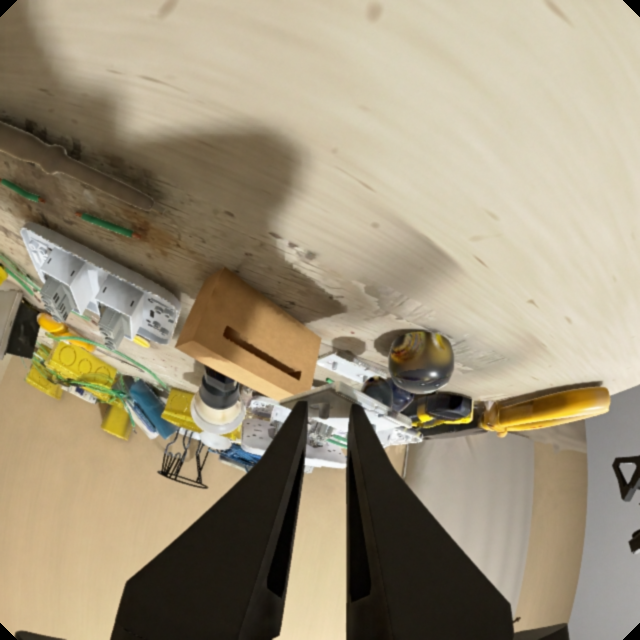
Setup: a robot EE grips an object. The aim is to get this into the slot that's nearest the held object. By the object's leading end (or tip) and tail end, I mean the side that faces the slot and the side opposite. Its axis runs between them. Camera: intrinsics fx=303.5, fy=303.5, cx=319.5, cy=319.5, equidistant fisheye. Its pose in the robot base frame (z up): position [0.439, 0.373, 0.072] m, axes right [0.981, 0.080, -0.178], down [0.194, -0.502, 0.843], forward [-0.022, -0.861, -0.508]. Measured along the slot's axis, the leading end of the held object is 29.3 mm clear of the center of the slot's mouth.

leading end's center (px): [321, 420]
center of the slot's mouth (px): [265, 355]
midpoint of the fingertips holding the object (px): [328, 413]
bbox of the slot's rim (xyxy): [222, 324, 301, 381]
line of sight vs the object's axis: 48.4 degrees
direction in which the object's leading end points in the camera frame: [-0.73, 0.37, 0.58]
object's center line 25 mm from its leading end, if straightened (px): [379, 419]
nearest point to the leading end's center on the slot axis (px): [313, 345]
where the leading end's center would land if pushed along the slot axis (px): [271, 419]

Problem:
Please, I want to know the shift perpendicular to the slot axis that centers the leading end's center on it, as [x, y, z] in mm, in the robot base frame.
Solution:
[-8.7, 8.8, -26.4]

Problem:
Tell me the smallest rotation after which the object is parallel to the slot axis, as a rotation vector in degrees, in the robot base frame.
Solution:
[6, -6, -4]

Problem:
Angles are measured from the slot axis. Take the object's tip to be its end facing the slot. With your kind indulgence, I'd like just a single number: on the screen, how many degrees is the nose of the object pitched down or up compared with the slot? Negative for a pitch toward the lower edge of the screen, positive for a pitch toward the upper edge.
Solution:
-9.4°

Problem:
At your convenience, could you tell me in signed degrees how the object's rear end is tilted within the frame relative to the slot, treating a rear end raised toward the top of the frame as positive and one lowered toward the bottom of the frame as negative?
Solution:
+9.4°

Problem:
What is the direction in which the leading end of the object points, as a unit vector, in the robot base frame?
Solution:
[-0.65, -0.74, 0.15]

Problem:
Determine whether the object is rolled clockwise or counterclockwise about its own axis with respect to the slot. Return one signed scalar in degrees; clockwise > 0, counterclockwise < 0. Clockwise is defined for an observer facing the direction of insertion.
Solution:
0.4

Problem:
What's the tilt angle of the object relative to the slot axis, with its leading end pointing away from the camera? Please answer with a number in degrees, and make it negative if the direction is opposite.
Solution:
-0.2

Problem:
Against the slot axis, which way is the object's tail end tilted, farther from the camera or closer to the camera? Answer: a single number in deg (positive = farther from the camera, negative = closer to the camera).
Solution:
0.2

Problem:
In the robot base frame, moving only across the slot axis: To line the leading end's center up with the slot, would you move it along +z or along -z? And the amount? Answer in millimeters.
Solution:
-z, 26.4 mm
